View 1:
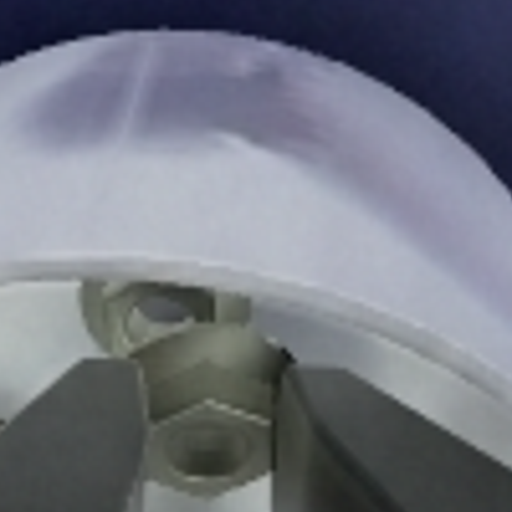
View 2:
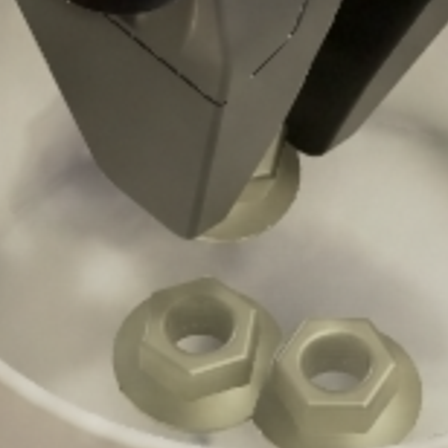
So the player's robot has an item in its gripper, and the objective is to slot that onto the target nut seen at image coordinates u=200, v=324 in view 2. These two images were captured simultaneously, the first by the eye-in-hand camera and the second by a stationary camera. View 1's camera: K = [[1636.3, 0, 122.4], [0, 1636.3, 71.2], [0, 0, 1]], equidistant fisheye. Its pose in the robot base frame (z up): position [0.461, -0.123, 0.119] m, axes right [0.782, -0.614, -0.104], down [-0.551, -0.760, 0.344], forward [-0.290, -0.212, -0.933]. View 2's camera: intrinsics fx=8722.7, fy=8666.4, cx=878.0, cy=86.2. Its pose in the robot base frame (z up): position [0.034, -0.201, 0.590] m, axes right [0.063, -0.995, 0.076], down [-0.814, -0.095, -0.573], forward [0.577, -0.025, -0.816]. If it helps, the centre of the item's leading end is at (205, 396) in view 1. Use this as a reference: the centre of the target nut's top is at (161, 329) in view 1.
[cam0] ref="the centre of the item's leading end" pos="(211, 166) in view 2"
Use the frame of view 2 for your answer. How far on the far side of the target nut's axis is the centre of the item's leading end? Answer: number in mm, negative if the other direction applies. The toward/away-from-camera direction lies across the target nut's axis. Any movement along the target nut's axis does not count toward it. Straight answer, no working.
+5

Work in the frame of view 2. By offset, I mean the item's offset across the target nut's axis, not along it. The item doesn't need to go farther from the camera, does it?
No, it doesn't.

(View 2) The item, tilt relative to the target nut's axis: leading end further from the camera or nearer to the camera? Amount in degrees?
5 degrees further

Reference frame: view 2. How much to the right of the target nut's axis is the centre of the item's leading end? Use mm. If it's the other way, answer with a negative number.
+1

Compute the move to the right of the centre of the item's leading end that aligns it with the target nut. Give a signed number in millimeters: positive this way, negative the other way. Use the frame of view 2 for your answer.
-1

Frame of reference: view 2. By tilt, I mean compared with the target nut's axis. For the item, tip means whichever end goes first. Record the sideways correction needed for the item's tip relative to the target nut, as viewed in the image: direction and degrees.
Right, 13°

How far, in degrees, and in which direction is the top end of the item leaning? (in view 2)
13° to the right
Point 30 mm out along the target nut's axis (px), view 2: (205, 110)
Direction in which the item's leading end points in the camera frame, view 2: [-0.31, 0.49, 0.82]
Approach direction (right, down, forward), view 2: [-0.08, 0.57, 0.82]
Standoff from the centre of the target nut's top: 15 mm
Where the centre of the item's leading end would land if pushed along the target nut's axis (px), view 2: (209, 269)
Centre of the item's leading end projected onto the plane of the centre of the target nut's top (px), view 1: (216, 295)

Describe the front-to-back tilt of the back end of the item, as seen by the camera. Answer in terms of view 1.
Leaning away from the camera

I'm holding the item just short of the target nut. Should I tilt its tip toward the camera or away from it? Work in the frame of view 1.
Away from the camera.

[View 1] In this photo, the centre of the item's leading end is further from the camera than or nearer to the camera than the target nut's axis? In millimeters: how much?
4 mm nearer

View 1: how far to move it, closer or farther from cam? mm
farther, 4 mm

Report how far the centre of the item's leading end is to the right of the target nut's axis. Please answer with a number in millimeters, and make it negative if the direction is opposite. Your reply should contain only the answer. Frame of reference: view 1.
+4

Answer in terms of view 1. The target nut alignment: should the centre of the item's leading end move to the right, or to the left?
Left
